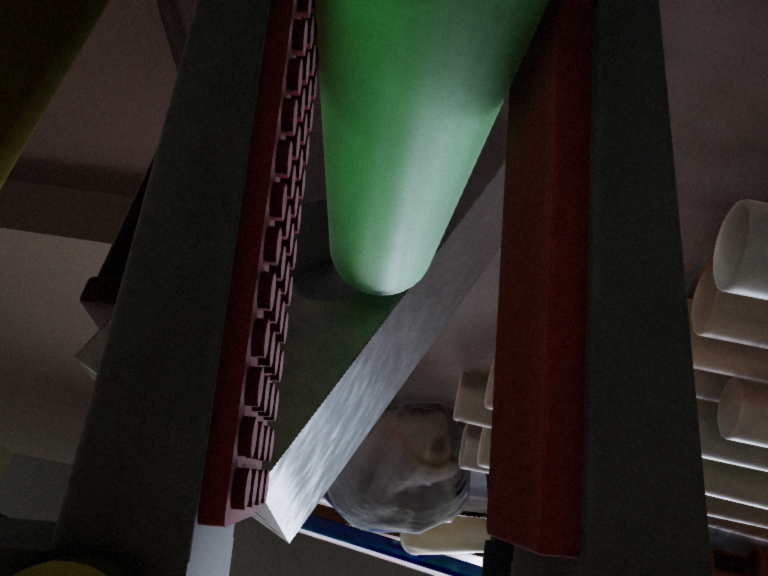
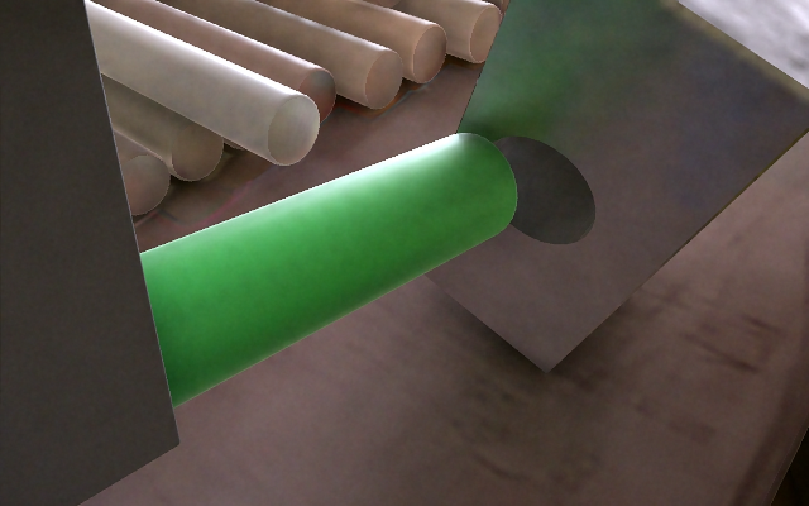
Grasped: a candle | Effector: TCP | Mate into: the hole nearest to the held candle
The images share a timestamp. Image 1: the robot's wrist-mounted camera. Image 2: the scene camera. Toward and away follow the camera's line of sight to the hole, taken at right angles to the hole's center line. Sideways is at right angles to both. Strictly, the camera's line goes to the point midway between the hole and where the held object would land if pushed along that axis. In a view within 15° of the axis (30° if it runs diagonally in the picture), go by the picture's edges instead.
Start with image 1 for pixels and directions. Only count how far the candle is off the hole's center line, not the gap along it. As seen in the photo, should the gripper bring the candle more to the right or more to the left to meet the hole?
It should bring it more to the left.
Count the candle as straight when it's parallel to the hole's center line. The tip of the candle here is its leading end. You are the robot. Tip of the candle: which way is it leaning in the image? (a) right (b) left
b
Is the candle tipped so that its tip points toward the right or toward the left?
Its tip points toward the left.
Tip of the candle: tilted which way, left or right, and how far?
2° to the left
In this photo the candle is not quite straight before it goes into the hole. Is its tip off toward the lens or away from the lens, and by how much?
Away from the lens, 18°
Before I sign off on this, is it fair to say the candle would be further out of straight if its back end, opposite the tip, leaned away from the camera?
No
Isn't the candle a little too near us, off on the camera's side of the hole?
Yes
